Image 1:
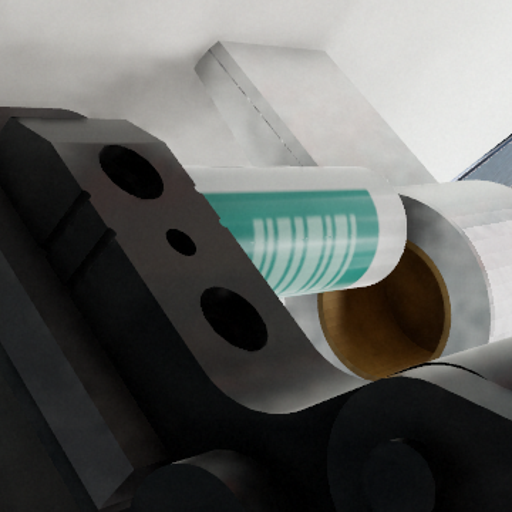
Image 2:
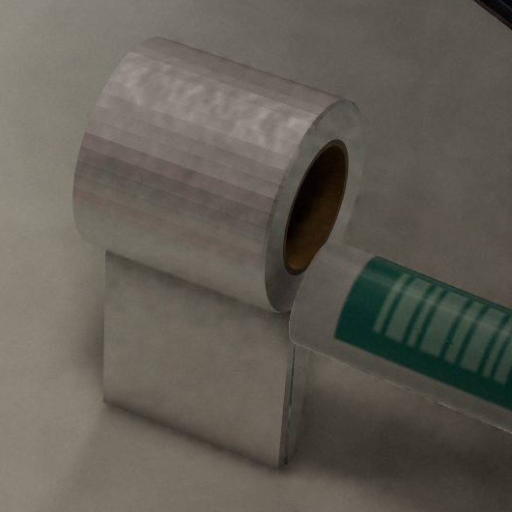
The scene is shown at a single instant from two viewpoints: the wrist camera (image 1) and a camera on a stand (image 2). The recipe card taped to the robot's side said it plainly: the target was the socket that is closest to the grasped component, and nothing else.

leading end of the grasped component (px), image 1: (356, 226)
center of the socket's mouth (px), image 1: (381, 308)
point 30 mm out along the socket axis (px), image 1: (263, 340)
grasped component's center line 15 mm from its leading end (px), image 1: (294, 230)
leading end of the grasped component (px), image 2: (312, 290)
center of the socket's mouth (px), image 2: (316, 207)
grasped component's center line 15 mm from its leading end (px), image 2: (402, 327)
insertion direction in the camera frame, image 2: [-0.86, -0.31, 0.42]
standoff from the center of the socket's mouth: 3.4 mm
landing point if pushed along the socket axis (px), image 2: (292, 282)
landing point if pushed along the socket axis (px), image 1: (368, 224)

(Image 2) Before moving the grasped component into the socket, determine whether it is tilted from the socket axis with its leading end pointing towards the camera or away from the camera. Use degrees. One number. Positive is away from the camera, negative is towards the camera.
-3

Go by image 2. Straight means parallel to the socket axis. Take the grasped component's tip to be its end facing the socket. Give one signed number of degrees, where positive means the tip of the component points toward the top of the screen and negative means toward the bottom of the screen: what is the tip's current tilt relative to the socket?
2
